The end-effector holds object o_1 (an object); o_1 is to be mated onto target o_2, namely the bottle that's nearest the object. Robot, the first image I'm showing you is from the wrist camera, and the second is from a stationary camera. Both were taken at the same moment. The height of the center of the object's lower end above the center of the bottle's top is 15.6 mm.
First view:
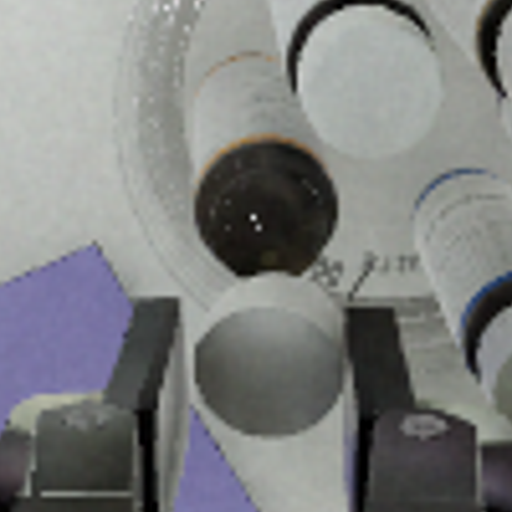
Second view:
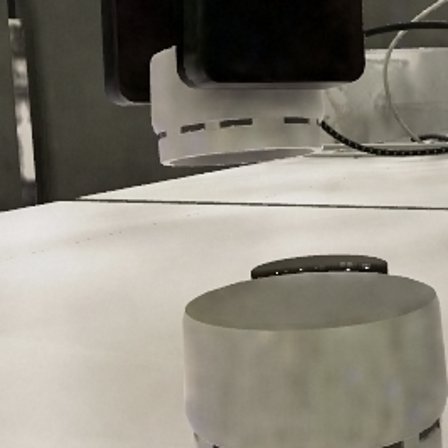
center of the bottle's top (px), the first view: [269, 233]
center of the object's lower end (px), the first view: [276, 335]
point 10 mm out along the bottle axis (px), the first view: [273, 258]
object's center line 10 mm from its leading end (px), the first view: [270, 364]
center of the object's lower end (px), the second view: [242, 157]
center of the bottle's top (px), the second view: [319, 267]
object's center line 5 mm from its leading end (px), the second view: [239, 118]
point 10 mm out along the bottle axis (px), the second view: [315, 192]
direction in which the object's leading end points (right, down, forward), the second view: [0.09, 0.99, -0.09]
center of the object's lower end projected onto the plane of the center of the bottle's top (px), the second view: [250, 279]
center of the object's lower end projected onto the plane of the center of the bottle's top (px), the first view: [271, 292]
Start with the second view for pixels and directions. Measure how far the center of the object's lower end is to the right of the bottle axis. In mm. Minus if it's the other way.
-9.1
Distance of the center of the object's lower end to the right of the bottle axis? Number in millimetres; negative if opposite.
-9.1
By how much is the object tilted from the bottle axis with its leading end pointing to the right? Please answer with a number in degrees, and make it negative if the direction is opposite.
1
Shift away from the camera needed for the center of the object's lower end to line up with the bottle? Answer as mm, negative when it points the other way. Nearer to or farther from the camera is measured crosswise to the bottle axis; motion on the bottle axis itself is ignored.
4.9
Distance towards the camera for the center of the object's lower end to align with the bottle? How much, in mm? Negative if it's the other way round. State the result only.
-4.9
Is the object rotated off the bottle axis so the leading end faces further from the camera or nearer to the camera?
nearer
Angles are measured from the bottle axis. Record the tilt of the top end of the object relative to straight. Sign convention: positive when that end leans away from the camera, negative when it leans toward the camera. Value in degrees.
9°
